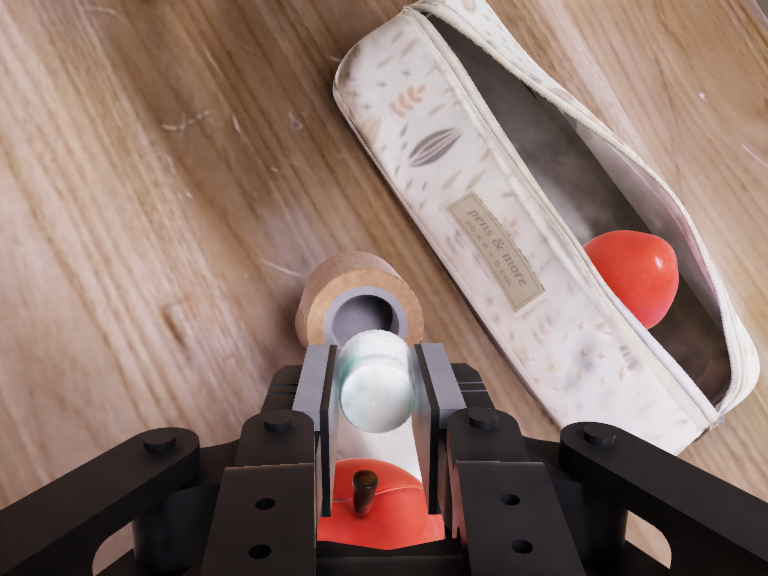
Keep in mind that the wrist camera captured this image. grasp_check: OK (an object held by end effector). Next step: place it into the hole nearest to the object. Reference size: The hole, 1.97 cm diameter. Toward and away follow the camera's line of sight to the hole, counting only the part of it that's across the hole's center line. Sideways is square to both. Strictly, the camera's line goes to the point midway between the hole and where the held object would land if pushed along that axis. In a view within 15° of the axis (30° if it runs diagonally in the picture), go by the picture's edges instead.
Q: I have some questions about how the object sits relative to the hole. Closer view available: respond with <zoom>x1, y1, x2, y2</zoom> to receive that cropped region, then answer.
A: <zoom>240, 260, 430, 450</zoom>
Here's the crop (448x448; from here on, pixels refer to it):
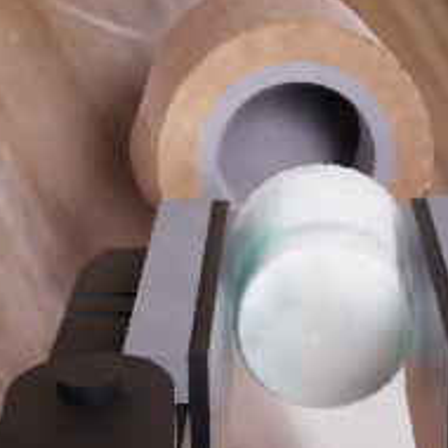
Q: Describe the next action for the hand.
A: Swing the object's tail end 6.6 degrees right, pivoting on its leading end. Shift the object 2 mm right. Then push it straight in.
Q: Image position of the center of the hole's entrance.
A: (296, 160)
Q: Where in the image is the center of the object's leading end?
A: (320, 250)
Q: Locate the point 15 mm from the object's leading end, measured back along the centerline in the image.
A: (323, 308)
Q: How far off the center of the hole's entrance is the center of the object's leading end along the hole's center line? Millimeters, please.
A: 33 mm
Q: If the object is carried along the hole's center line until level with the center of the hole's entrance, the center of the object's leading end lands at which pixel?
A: (283, 162)
